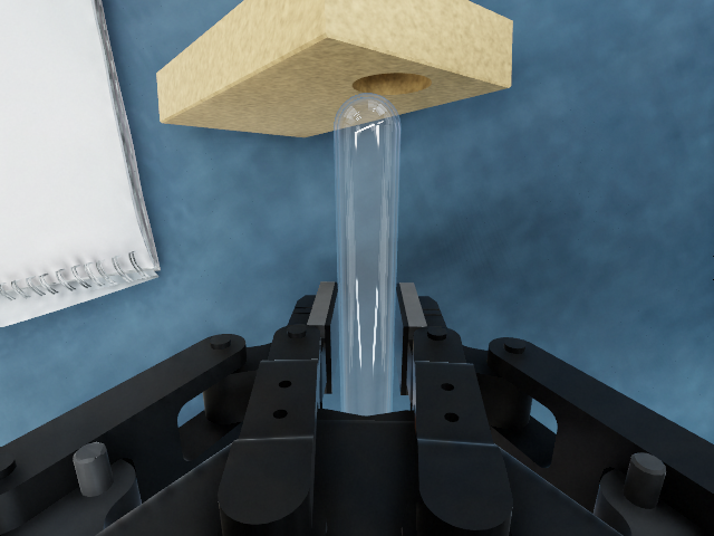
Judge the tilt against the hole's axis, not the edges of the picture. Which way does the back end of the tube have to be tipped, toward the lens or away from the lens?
Toward the lens

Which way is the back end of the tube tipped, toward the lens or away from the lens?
Away from the lens

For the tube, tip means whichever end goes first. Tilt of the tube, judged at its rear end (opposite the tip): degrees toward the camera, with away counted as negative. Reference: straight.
-16°

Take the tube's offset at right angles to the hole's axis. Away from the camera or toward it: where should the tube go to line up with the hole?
Toward it

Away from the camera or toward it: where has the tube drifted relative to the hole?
Away from it

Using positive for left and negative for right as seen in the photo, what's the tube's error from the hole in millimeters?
+6.7 mm
